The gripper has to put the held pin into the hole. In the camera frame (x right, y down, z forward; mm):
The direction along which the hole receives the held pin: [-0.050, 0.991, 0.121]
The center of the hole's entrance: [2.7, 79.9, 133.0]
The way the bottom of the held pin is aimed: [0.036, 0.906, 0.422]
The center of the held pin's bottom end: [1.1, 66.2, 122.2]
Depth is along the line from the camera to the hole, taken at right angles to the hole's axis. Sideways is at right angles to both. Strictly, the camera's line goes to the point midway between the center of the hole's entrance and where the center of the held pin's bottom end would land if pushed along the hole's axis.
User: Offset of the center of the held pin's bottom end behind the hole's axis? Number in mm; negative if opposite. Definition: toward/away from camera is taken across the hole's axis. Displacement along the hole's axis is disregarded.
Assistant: -9
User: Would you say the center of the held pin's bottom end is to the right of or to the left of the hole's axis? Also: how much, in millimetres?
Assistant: Left, 2 mm
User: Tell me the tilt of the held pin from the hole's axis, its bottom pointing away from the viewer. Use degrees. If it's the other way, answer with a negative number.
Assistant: 18
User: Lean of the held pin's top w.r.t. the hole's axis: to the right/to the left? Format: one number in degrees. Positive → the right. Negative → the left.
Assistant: -4
